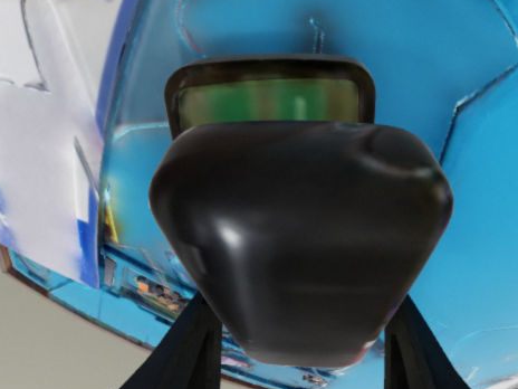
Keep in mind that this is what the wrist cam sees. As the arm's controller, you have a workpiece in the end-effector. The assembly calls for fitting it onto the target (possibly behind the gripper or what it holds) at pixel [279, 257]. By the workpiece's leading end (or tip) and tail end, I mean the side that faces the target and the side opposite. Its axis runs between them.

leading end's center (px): (297, 279)
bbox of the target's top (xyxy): [155, 70, 390, 345]
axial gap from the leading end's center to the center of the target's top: 10.7 mm
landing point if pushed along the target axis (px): (299, 257)
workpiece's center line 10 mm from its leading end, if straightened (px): (295, 303)
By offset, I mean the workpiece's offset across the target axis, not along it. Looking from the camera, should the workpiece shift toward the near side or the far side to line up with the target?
Far side
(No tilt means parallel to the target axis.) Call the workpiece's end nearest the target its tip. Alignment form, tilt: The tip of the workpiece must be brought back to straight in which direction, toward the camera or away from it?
The tip must be brought back 10° away from the camera.
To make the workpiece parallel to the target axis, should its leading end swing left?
no
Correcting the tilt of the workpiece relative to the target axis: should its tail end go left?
yes
